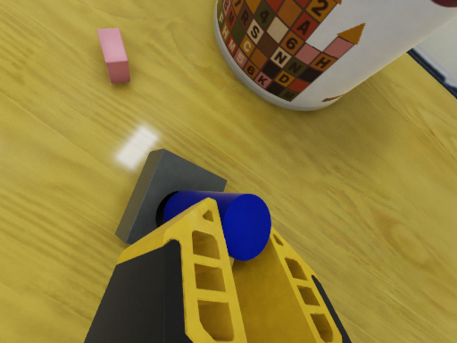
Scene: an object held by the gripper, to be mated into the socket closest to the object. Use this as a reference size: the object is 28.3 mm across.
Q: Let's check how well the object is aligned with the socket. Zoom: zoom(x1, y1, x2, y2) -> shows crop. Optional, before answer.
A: zoom(140, 110, 300, 270)
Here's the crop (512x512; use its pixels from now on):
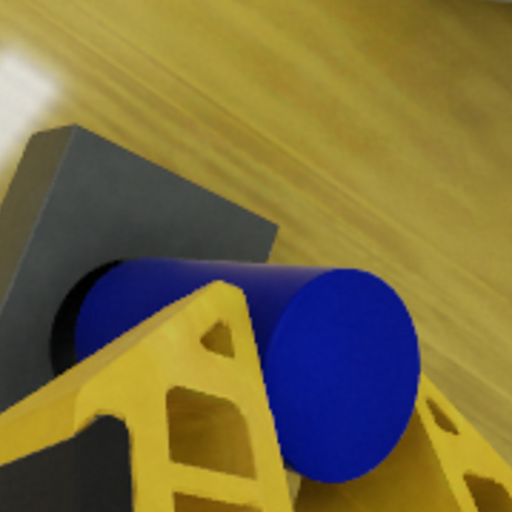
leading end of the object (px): (143, 331)
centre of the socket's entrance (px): (128, 339)
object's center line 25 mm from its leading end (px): (215, 346)
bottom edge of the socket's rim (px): (103, 419)
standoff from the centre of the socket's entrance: 4.9 mm
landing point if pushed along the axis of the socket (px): (132, 328)
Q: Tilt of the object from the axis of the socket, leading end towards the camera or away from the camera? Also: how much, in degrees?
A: 1° towards
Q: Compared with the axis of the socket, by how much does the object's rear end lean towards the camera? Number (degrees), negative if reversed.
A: -1
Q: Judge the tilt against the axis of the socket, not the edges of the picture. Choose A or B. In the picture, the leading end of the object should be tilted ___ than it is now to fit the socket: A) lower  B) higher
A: B
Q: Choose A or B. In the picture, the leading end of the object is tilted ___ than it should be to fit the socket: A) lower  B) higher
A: A
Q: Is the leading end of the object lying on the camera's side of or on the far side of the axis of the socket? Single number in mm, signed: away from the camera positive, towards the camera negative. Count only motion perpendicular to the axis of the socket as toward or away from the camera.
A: 0.1
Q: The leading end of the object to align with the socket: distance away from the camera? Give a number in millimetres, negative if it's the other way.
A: -0.1
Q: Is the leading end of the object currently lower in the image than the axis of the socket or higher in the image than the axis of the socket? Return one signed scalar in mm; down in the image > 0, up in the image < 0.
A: -2.1
